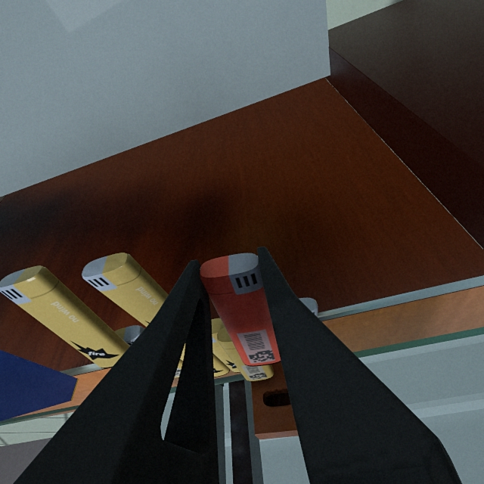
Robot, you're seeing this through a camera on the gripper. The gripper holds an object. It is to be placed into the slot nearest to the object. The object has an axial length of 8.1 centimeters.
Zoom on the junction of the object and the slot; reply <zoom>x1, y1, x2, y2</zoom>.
<zoom>160, 240, 340, 420</zoom>
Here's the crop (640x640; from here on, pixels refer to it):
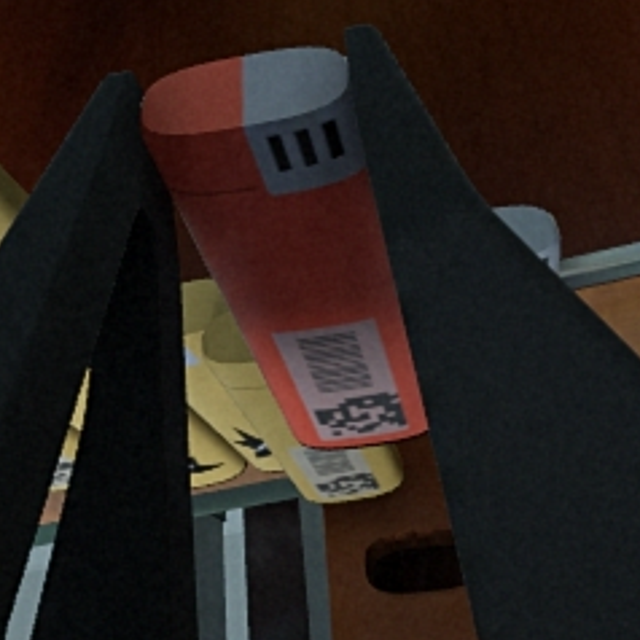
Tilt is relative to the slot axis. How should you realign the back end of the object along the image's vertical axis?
Tilt it down
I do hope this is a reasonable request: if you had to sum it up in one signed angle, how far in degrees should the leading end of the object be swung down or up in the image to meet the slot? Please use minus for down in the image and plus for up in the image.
+5.0°
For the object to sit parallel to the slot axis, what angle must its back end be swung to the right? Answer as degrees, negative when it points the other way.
1.5
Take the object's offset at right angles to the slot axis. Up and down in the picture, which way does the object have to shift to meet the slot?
Down
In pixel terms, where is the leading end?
(366, 414)
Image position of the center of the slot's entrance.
(422, 560)
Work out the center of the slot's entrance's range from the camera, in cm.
25.1 cm
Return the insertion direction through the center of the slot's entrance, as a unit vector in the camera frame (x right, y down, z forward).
[0.19, 0.66, 0.73]
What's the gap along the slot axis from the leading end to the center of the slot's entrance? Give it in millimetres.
Can't tell exactly when looking along the axis: probably 64 to 90 mm. A side view would settle it.
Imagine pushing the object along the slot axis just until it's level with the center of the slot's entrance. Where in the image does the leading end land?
(416, 544)
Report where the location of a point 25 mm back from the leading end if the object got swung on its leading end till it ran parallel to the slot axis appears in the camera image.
(342, 353)
